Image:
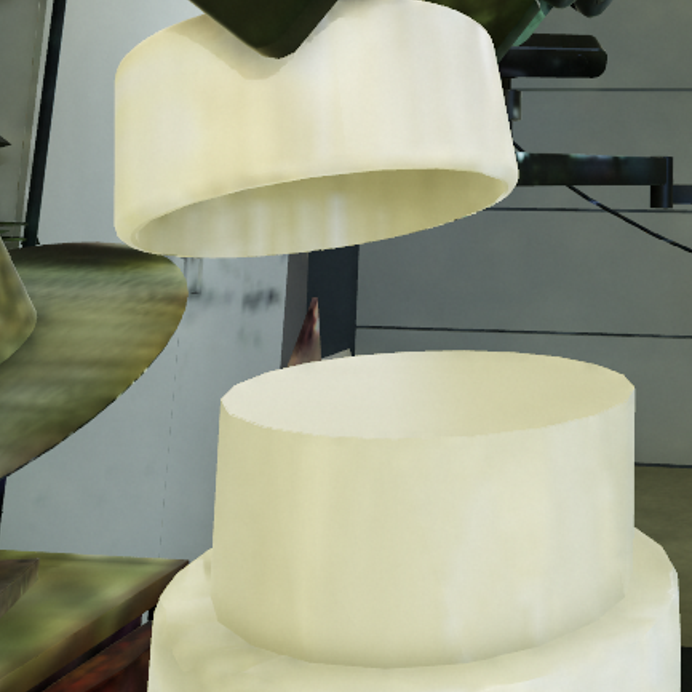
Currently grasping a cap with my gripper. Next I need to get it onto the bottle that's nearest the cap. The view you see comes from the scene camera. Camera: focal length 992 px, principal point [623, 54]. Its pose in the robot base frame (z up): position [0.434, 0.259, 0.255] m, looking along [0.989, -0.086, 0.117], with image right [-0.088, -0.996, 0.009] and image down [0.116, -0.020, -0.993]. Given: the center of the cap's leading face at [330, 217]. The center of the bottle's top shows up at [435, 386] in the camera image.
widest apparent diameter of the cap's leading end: 406 px
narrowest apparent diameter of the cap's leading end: 78 px
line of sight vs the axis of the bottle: 78.3°
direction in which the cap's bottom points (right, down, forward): [0.19, 0.93, -0.30]
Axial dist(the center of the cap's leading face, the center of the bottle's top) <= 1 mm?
no
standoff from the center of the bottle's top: 22 mm
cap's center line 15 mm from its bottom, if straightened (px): [334, 124]
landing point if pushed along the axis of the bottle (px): [324, 358]
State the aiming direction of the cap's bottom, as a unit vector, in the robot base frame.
[-0.21, -0.18, -0.96]
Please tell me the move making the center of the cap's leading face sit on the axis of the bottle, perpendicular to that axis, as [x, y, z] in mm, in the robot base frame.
[-21.4, -19.5, 0.0]
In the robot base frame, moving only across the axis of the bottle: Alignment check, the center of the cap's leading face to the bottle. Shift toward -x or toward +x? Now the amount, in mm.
21 mm -x
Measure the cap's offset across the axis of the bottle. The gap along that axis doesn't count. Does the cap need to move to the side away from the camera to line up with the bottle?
No
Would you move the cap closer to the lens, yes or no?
Yes
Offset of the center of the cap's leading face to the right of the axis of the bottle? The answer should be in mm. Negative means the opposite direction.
-16
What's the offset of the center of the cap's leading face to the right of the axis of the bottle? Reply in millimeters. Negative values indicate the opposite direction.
-16
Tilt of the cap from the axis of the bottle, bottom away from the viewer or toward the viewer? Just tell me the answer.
toward
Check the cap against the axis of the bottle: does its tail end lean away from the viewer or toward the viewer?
away
